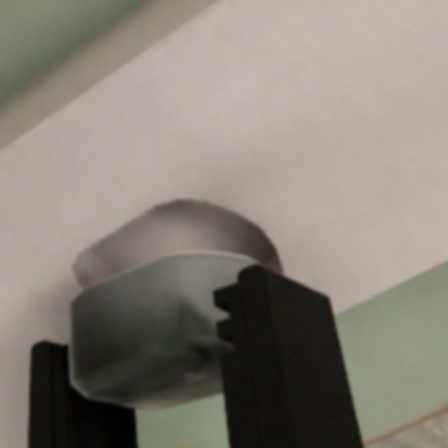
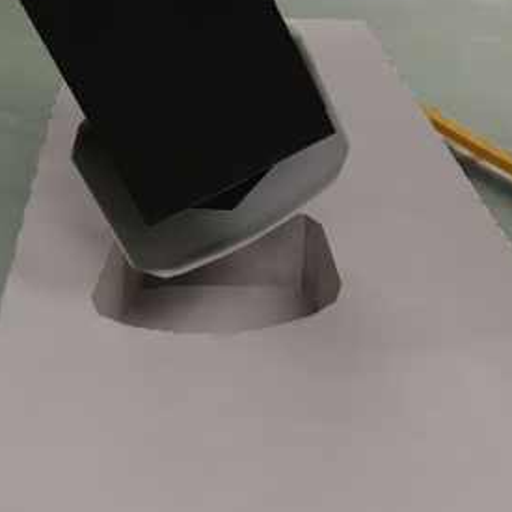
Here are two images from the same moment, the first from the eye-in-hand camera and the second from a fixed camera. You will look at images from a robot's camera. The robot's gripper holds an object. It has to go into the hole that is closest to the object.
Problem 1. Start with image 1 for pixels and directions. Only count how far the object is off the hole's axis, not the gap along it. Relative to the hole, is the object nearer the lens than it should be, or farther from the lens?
Nearer
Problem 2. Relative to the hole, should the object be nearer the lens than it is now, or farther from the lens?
Farther
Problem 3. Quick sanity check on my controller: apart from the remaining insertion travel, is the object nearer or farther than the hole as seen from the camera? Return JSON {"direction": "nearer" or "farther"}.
{"direction": "nearer"}
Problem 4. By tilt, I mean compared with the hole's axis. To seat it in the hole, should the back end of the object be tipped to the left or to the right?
left
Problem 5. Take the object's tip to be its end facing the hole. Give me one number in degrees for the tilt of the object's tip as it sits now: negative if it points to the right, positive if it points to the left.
+11°
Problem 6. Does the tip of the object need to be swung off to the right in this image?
Yes.
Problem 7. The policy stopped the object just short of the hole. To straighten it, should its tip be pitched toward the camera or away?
Its tip should be pitched away from the camera.
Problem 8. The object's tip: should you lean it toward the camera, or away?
away
